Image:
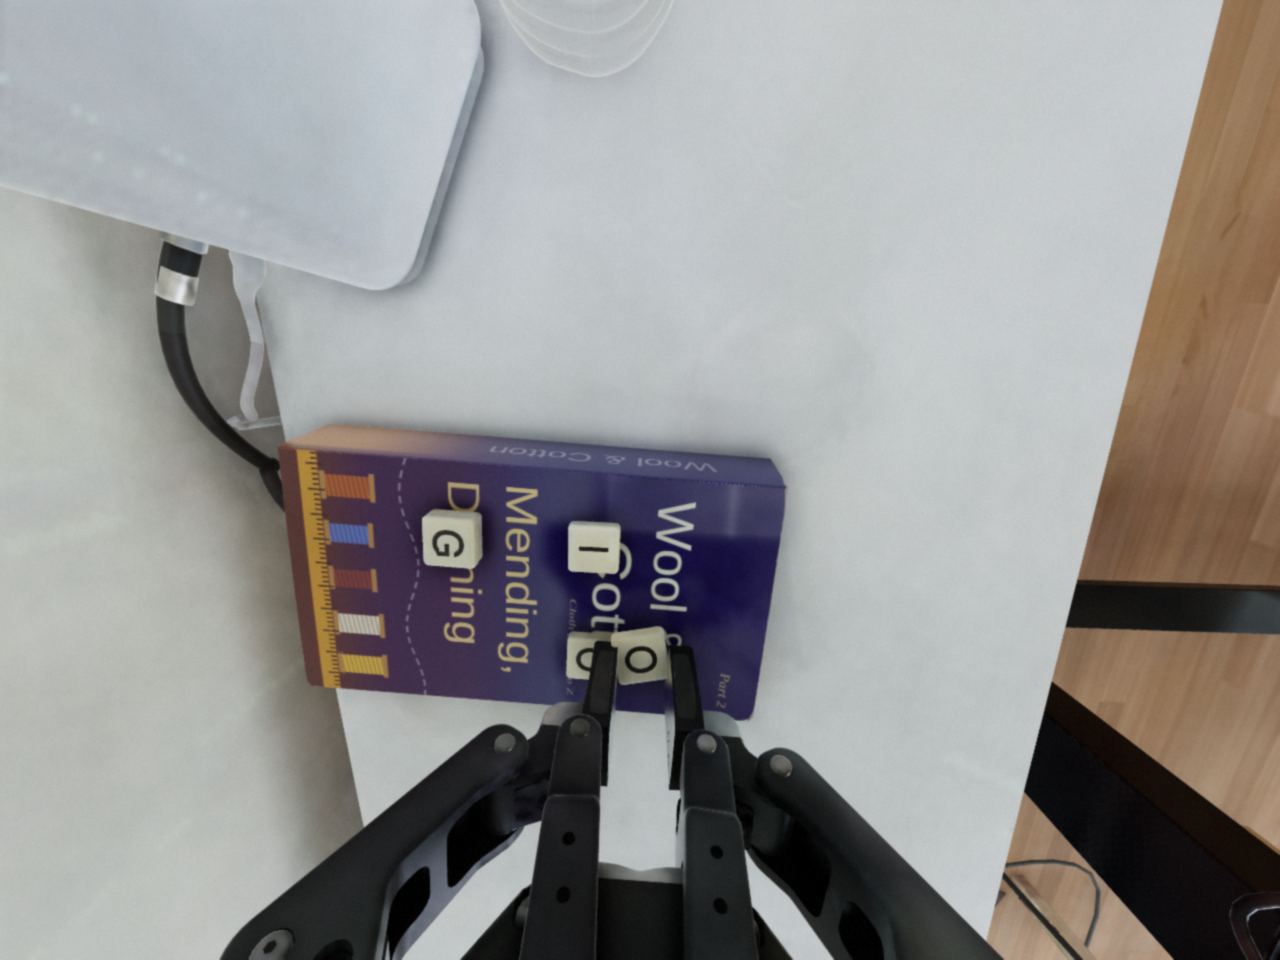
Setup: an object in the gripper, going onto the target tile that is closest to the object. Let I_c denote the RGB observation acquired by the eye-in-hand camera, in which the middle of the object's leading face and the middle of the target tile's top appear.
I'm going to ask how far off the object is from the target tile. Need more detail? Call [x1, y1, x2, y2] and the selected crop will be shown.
[530, 490, 780, 740]
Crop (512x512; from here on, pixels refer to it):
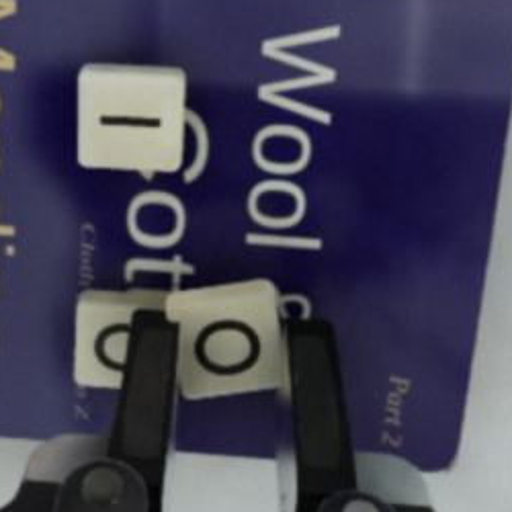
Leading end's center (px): (227, 333)
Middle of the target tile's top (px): (123, 348)
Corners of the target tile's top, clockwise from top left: (75, 300), (176, 308), (170, 395), (72, 387)
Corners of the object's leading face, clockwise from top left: (165, 292), (271, 277), (287, 373), (183, 387)
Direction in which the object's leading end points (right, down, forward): [0.01, -0.18, 0.98]
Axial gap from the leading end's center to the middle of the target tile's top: 9.6 mm
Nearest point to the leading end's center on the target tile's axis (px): (116, 381)
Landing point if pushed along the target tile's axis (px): (228, 301)

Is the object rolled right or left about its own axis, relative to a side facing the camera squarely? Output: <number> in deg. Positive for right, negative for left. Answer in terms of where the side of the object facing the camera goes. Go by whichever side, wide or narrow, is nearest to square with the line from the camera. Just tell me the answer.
-10

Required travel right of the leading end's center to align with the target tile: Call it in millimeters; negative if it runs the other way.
-18.9

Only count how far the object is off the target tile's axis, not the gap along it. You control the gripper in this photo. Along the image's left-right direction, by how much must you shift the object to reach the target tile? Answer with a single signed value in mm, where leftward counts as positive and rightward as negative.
+18.9 mm

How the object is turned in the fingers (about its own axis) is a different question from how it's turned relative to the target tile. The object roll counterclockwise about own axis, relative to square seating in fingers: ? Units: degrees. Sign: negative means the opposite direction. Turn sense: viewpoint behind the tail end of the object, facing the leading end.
14

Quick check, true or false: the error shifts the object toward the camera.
True

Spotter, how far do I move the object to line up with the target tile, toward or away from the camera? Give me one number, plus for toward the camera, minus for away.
-12.9 mm

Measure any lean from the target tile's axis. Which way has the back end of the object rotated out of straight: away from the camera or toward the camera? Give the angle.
Toward the camera, 3°

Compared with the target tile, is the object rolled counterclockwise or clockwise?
Counterclockwise

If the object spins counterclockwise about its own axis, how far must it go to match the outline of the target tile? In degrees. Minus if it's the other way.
-14
